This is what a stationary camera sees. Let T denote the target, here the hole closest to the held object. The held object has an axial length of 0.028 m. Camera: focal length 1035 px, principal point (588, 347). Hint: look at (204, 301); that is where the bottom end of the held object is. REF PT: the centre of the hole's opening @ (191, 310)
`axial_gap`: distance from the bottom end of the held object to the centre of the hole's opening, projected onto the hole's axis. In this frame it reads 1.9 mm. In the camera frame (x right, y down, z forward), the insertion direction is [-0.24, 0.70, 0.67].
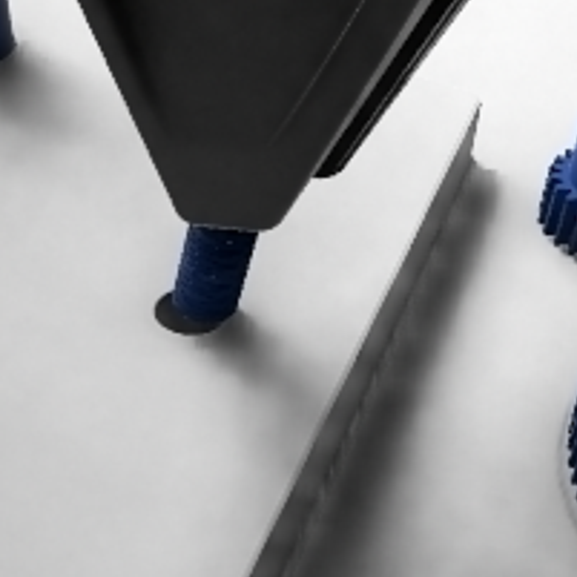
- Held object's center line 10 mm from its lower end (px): (218, 250)
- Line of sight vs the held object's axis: 42 degrees
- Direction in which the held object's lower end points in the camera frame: [-0.42, 0.62, 0.67]
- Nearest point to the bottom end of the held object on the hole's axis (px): (191, 299)
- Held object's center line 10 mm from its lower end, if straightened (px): (204, 242)
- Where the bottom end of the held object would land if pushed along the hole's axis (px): (205, 311)
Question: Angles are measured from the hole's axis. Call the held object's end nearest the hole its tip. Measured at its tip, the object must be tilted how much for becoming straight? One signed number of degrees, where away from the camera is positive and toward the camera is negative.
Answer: -6°
